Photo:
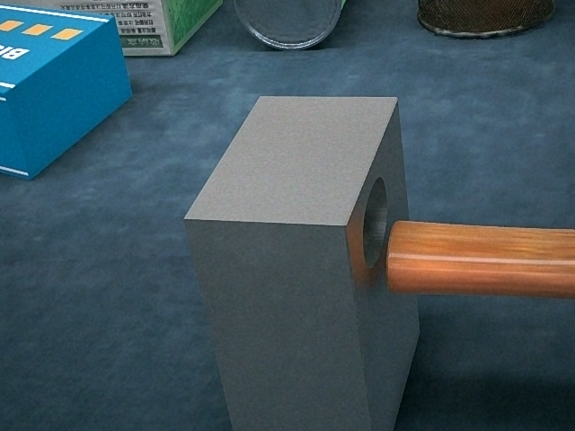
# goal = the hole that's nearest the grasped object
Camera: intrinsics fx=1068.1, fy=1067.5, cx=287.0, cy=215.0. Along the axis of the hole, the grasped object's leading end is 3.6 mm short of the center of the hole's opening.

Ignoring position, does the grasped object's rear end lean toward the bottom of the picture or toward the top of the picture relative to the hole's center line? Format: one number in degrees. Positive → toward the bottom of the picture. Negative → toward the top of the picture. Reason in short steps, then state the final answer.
Leading end at (390, 256)
30 mm back along its center line: (484, 260)
If it were straight, that would be at (483, 261)
The difference has a component of 1.4 px toward the top of the picture
At about 3.15 px/mm, that's 1.4 / 3.15 = 0.4 mm
Its rear end leans asin(0.4 / 30) = 1° that way, so its leading end points toward the bottom of the picture
So: -1

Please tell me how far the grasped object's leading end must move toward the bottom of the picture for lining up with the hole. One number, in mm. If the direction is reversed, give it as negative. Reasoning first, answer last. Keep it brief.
Leading end at (390, 256), hole at (375, 222)
Gap along the axis ≈ 3.6 mm
Pushed straight in, it lands at (380, 256)
Its miss has a component of 33.5 px toward the bottom of the picture
Scale that way ≈ 3.11 px/mm
Offset = 33.5 / 3.11 = 10.8 mm
So: -10.8

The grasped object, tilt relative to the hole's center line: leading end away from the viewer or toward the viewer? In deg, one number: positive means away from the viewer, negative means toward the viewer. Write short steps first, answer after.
If it were straight, the grasped object would be seen about 78° from end-on
It's seen about 83° from end-on
Its rear end leans 83 - 78 = 5° away from the viewer, so its leading end points toward the viewer
So: -5

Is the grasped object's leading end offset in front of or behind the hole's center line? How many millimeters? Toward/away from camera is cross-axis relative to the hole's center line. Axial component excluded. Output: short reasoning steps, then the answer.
Leading end at (390, 256), hole at (375, 222)
Gap along the axis ≈ 3.6 mm
Pushed straight in, it lands at (380, 256)
Its miss has a component of 6.1 px away from the viewer
Scale that way ≈ 0.7 px/mm
Offset = 6.1 / 0.7 = 8.7 mm
So: 8.7 mm behind

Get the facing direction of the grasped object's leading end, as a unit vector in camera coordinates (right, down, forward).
[-0.98, -0.03, 0.21]

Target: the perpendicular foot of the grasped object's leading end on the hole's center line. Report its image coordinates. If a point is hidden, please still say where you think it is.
(386, 223)

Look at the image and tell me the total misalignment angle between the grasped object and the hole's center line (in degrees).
6
